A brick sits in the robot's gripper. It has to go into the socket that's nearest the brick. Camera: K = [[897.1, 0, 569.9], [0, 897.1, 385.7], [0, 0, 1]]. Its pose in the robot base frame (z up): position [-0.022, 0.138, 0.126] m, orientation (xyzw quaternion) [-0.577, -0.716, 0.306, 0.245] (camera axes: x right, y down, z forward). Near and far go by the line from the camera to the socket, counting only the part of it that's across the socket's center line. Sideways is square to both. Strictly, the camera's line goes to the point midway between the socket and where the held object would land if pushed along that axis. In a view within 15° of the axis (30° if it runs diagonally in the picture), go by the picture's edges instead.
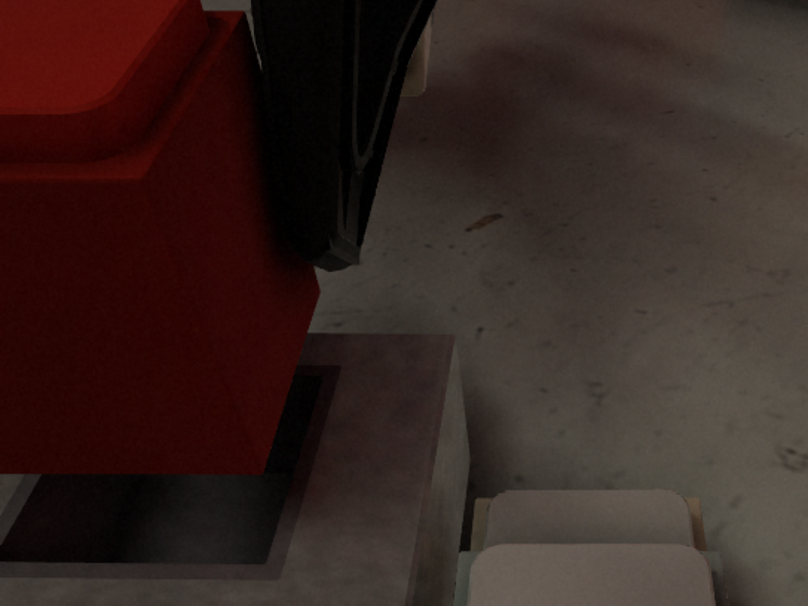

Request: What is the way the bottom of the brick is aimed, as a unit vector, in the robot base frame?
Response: [-0.04, 0.00, -1.00]
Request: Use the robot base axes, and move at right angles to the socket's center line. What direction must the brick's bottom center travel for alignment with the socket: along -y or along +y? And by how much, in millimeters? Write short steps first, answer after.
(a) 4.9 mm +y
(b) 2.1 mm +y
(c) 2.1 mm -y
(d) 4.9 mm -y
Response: Move right ≈ -3.3 mm, along [-0.71, 0.71, 0.00]
Move farther from the camera ≈ -0.4 mm, along [-0.71, -0.71, 0.00]
y: -3.3 × 0.71 + -0.4 × -0.71 = -2.1 mm
Final answer: c
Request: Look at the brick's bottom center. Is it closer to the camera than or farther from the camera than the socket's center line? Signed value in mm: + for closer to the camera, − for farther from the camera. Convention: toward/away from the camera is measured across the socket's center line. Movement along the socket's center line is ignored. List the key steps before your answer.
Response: Bottom at [167, 374], socket at [174, 459]
Gap along the axis ≈ 13.4 mm
Pushed straight in, it lands at [198, 447]
Its miss has a component of 1.8 px farther from the camera
Scale that way ≈ 5.18 px/mm
Offset = 1.8 / 5.18 = 0.3 mm
Final answer: -0.3
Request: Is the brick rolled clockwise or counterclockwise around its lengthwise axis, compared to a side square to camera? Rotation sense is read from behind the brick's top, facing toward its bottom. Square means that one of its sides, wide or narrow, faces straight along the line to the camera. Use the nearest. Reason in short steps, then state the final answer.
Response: Across its bottom, its midline runs from [39, 373] to [295, 374]
Square to the camera, that would run from [29, 426] to [290, 326]
So it's rolled about 33° clockwise
Final answer: clockwise
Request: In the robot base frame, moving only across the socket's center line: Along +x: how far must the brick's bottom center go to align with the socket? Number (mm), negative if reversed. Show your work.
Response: Move right ≈ -3.3 mm, along [-0.71, 0.71, 0.00]
Move farther from the camera ≈ -0.4 mm, along [-0.71, -0.71, 0.00]
x: -3.3 × -0.71 + -0.4 × -0.71 = 2.6 mm
Final answer: 2.6
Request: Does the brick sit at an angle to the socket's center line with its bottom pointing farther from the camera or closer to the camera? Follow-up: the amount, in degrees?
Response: 2 degrees farther
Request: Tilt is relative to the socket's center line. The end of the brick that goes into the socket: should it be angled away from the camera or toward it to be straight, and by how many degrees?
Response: Toward the camera, 2°
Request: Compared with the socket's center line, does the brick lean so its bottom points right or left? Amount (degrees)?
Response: 1 degree right
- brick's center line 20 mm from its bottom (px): [105, 242]
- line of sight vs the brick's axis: 50 degrees
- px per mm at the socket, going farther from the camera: 5.2
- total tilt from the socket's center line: 2 degrees
